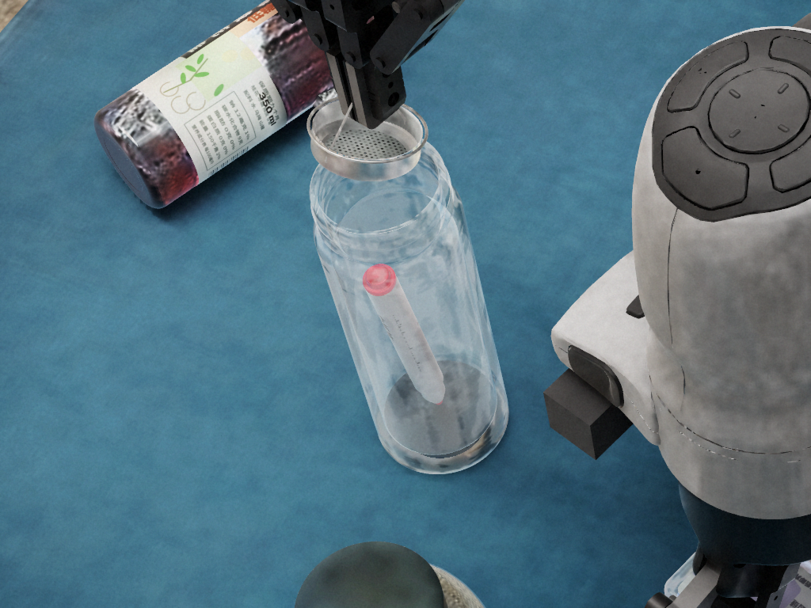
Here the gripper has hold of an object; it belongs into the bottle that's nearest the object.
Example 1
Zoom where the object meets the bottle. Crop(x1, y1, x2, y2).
crop(220, 60, 460, 300)
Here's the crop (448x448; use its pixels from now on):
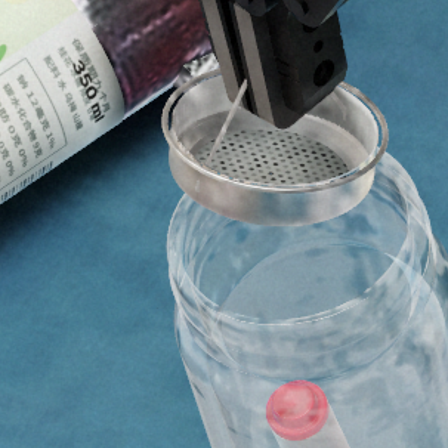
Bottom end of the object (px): (270, 175)
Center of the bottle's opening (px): (292, 226)
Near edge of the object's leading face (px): (292, 231)
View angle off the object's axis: 56 degrees
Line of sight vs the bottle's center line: 42 degrees
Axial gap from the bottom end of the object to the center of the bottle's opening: 13.7 mm
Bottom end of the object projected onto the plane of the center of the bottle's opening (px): (281, 214)
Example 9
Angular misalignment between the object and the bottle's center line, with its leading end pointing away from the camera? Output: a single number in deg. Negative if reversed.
-11
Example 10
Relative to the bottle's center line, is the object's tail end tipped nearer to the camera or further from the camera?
Further
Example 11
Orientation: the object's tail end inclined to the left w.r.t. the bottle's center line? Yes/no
No
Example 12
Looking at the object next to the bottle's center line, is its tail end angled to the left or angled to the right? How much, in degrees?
17 degrees right
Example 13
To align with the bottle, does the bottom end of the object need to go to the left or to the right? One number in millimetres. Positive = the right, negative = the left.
1.7
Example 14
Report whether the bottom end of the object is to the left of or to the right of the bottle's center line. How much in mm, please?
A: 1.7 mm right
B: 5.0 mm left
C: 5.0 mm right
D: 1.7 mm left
D
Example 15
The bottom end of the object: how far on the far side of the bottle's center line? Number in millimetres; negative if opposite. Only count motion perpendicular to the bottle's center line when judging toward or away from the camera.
4.6
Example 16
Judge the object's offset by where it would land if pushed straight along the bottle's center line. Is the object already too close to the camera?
No
